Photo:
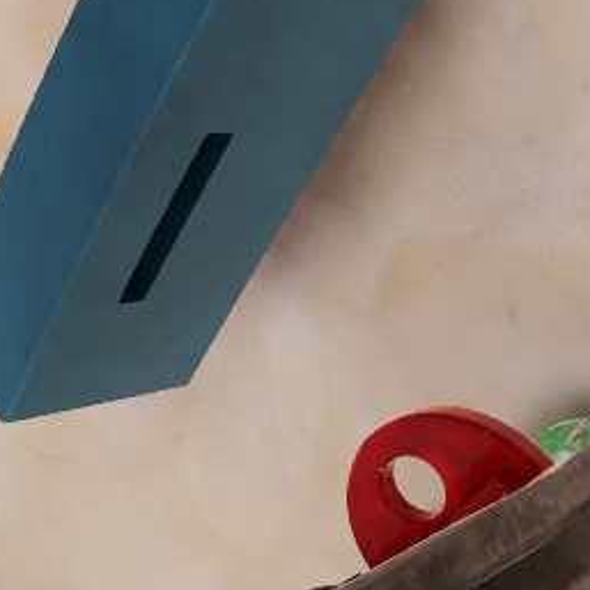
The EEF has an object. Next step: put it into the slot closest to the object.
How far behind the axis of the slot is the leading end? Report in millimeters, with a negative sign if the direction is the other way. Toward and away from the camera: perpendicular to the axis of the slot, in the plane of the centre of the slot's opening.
-2.4

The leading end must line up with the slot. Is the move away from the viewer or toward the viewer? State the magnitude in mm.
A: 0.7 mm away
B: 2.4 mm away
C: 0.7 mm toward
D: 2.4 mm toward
B

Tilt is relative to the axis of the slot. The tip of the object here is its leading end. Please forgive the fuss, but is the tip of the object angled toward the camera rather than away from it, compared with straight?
Yes

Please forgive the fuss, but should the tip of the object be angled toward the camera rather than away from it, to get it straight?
No

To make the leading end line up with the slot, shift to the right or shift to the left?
left

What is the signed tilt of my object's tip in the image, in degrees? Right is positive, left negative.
-3°

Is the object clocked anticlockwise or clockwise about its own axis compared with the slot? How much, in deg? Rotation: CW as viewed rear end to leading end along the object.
2° anticlockwise
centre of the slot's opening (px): x=172, y=221
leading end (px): x=370, y=435
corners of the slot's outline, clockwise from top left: x=206, y=132, x=234, y=133, x=143, y=300, x=116, y=304
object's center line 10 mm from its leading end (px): x=447, y=512
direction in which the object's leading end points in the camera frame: [-0.71, -0.68, 0.19]
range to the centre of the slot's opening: 12.3 cm
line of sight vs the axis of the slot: 58°
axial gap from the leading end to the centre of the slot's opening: 32.8 mm
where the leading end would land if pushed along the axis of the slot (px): x=173, y=204
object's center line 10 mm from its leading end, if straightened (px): x=441, y=514
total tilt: 12°
